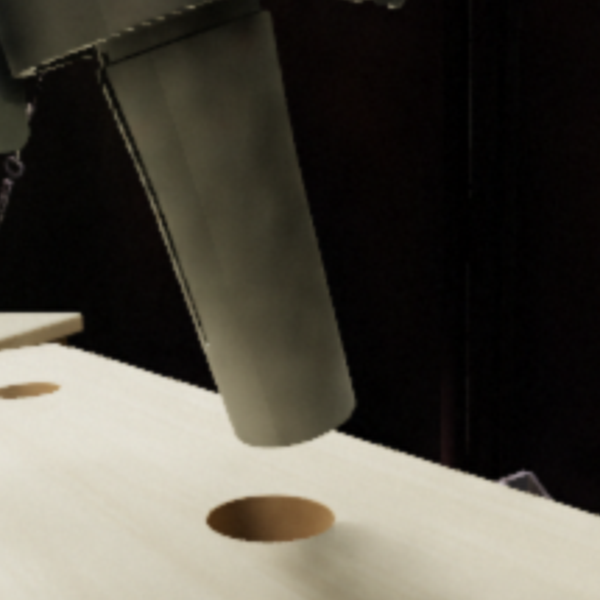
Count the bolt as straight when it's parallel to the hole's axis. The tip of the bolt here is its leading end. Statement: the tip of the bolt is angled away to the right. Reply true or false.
true

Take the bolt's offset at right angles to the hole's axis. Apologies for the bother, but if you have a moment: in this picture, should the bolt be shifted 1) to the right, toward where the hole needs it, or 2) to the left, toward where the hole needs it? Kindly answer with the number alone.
2

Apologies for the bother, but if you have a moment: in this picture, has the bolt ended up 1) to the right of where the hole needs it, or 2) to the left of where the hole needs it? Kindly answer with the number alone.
1

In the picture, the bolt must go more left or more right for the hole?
More left

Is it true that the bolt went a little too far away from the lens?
No

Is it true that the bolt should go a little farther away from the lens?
Yes

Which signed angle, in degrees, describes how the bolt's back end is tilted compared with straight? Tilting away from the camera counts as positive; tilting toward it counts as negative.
-11°
